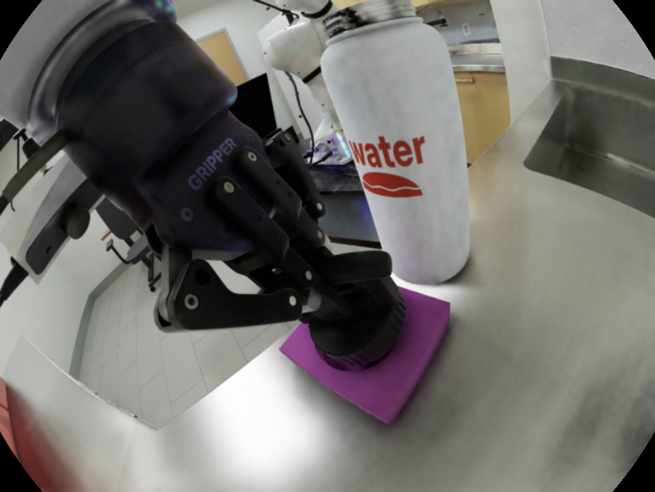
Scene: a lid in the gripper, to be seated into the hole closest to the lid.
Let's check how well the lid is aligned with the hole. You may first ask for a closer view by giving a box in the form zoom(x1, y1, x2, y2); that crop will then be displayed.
zoom(270, 240, 440, 410)
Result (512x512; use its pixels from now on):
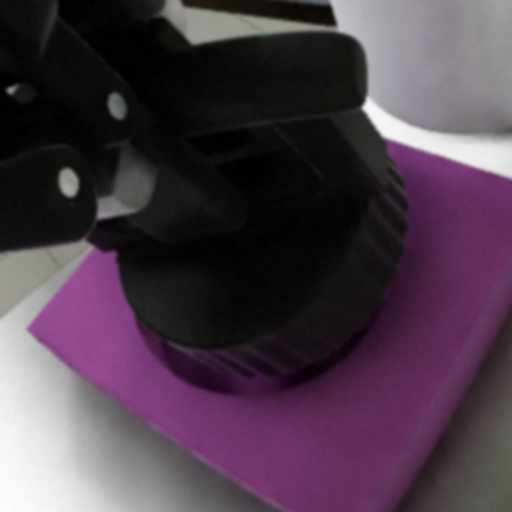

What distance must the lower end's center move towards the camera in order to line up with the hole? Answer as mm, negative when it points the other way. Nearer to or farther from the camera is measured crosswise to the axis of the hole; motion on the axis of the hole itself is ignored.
-3

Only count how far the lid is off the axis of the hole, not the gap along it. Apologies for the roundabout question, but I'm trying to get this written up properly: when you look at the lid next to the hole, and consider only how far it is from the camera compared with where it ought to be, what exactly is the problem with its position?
It's too close to the camera

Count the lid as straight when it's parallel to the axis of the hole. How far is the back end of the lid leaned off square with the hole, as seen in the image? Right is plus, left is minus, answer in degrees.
-15°

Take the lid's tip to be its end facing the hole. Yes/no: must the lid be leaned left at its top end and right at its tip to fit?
no

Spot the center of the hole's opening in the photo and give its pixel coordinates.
(258, 268)

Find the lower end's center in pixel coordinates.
(280, 244)

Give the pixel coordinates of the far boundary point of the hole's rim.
(212, 176)

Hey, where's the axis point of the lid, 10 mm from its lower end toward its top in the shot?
(259, 227)

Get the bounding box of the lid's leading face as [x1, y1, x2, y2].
[166, 125, 410, 378]

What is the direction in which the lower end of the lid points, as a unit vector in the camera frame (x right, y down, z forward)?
[0.59, 0.61, 0.53]

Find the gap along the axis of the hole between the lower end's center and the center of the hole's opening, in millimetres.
10 mm

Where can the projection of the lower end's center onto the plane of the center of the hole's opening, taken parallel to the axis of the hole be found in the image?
(289, 264)
